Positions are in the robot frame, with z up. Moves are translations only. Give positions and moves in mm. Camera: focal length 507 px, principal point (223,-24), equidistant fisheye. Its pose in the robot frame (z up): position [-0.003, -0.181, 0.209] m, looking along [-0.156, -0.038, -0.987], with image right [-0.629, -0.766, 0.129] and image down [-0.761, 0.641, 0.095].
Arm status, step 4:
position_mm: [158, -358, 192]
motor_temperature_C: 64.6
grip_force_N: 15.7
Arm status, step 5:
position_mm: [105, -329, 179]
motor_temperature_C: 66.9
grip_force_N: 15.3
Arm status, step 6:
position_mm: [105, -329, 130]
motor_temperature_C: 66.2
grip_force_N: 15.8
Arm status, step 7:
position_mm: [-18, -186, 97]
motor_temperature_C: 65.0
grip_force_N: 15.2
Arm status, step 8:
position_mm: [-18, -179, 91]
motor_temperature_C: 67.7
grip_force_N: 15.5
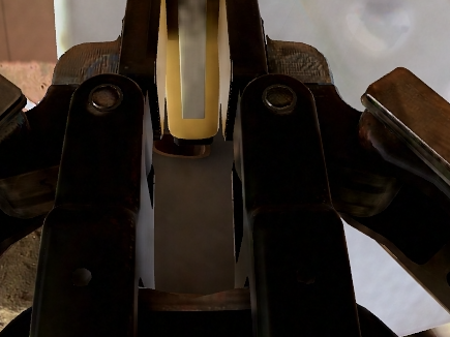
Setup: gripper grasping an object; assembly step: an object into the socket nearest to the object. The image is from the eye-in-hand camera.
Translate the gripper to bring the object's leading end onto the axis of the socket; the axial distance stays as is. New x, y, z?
[-15, -177, 90]
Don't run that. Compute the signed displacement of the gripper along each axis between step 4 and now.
[-176, 179, -101]
